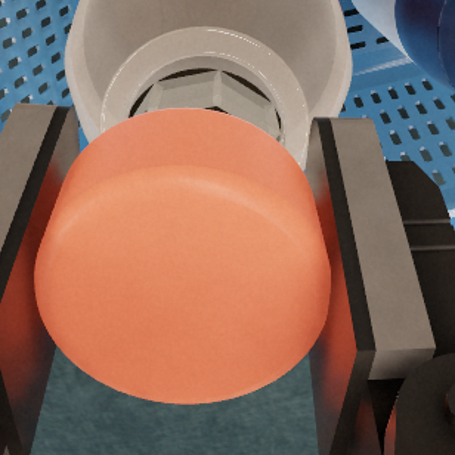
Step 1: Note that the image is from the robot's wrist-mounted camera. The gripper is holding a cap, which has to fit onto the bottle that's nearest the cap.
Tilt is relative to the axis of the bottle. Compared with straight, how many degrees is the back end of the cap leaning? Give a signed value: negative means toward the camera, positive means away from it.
+6°
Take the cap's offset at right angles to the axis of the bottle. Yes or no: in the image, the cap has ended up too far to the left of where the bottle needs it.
Yes
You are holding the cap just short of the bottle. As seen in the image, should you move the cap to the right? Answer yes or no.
Yes
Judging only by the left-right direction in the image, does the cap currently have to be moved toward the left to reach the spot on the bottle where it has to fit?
No
